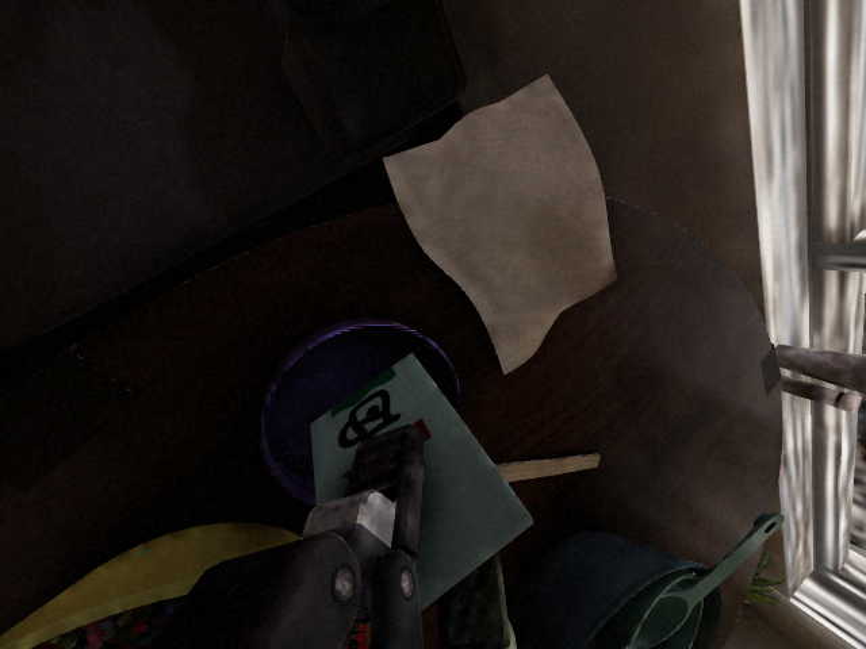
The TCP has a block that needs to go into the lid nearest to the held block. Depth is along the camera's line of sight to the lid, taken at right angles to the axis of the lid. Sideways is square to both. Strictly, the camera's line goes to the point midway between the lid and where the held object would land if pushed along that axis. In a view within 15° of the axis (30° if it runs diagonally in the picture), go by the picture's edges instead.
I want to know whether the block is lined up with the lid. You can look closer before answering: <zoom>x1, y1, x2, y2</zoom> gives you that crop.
<zoom>150, 179, 620, 649</zoom>
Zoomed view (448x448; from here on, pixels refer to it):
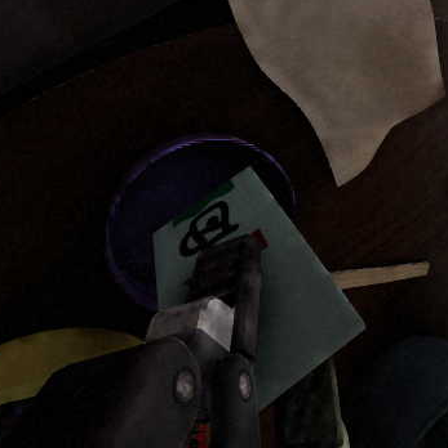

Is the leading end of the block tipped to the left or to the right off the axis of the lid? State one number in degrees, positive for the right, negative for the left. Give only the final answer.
+6.5

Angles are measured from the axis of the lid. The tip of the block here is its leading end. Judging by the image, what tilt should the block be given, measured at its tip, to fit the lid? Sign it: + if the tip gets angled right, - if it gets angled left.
-6.5°

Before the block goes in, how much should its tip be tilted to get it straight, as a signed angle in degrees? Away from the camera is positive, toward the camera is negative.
+3.5°

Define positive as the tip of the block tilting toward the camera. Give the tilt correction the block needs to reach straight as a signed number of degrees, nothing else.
-3.5

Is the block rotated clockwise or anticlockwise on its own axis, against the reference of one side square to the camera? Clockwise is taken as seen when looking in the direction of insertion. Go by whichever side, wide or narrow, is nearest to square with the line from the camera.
anticlockwise

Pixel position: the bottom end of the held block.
[232, 234]

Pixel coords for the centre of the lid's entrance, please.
[211, 231]

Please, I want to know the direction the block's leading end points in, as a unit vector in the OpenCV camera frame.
[-0.34, -0.33, 0.88]

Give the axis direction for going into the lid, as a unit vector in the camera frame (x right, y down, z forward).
[-0.41, -0.22, 0.88]

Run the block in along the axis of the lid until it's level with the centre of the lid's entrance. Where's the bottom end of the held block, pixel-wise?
[225, 224]

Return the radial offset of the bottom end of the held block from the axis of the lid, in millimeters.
7.4

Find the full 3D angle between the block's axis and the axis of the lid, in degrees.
7.4
